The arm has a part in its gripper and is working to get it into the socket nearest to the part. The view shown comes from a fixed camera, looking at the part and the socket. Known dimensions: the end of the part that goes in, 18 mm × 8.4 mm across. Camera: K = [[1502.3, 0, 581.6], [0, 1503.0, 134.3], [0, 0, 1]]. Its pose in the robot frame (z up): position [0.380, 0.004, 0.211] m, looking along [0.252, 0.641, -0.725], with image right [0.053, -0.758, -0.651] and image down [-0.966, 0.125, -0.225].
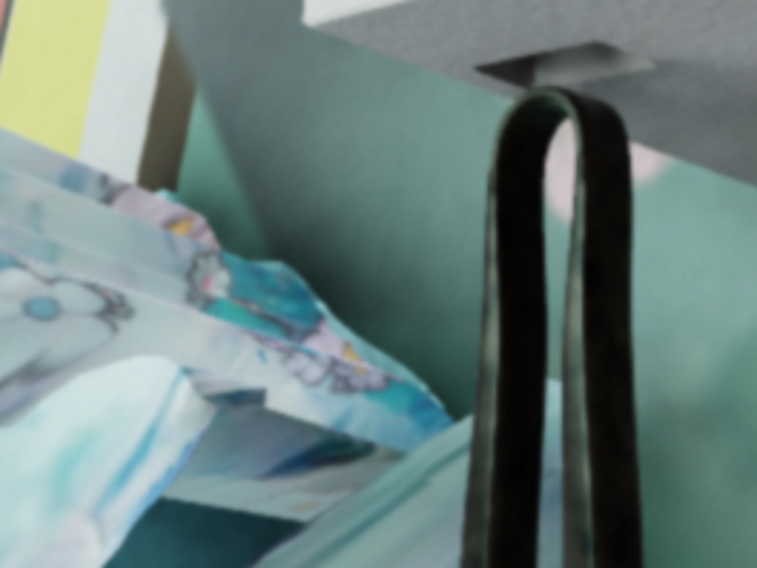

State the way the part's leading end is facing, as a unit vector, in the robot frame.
[1.00, 0.01, 0.05]
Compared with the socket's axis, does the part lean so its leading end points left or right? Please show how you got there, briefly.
Leading end at [560, 91]
50 mm back along its center line: [551, 512]
If it were straight, that would be at [535, 511]
The difference has a component of 15.2 px right
At about 8.73 px/mm, that's 15.2 / 8.73 = 1.7 mm
Its back end leans asin(1.7 / 50) = 2° that way, so its leading end points left
Answer: Left
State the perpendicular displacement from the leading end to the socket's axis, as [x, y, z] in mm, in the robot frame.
[0.0, -0.2, 0.1]
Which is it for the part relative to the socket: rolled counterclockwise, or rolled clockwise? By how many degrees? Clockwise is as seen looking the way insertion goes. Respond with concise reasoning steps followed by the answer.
Across its leading end, its midline runs from [536, 84] to [584, 97]
Matched to the socket, that would run from [538, 84] to [583, 98]
So it's rolled about 4° counterclockwise
Answer: Counterclockwise, 4 degrees
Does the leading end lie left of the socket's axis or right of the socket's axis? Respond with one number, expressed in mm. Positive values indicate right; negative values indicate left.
-0.1
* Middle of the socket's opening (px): [563, 67]
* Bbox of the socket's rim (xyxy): [468, 40, 660, 91]
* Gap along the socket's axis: 3.0 mm
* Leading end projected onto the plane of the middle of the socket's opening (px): [562, 67]
